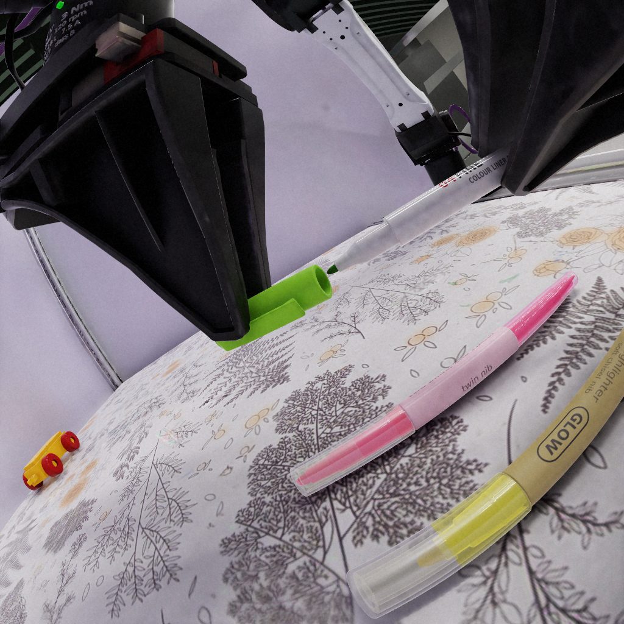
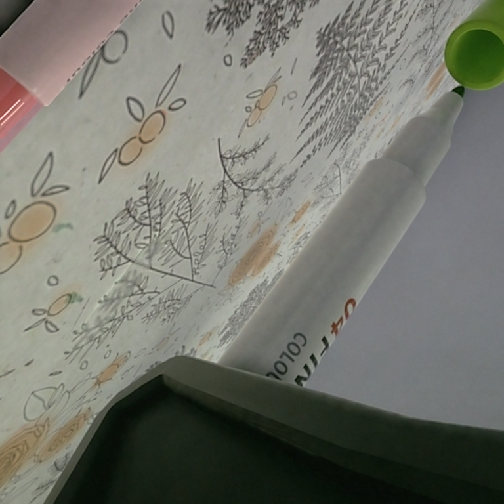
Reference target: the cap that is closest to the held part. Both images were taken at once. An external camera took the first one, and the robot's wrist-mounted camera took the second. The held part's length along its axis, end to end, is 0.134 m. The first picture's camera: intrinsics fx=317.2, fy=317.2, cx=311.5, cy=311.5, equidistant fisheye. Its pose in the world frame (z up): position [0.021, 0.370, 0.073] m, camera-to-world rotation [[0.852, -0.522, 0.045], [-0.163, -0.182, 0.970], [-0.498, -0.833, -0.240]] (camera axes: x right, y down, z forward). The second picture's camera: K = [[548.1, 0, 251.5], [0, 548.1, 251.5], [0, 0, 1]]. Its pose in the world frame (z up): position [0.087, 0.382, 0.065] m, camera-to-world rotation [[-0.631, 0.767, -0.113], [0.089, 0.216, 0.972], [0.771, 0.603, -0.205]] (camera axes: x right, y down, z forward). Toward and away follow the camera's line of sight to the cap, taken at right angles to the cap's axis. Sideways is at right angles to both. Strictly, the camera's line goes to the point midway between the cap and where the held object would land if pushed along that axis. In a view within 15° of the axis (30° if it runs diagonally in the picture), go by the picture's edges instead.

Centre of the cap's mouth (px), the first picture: (322, 281)
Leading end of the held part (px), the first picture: (327, 273)
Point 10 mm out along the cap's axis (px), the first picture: (353, 266)
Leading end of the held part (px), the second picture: (462, 86)
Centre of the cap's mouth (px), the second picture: (478, 56)
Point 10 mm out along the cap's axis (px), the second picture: (451, 84)
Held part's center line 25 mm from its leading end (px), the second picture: (388, 191)
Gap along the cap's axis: 0.0006 m
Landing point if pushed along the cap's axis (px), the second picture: (463, 85)
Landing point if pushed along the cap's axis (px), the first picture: (325, 274)
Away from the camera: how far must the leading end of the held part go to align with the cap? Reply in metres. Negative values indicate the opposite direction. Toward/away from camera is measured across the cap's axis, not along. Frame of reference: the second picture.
-0.0051
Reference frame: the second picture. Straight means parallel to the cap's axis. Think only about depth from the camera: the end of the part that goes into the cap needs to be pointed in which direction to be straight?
Away from the camera
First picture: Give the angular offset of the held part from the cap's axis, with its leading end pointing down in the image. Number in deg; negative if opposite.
6
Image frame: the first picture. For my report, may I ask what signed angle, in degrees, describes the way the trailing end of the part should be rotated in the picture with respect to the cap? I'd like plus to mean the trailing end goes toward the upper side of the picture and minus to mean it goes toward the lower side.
-6°
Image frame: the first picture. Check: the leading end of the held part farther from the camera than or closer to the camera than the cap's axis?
Farther
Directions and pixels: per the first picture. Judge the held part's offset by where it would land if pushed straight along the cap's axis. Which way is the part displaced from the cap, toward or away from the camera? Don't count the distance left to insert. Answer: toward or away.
away
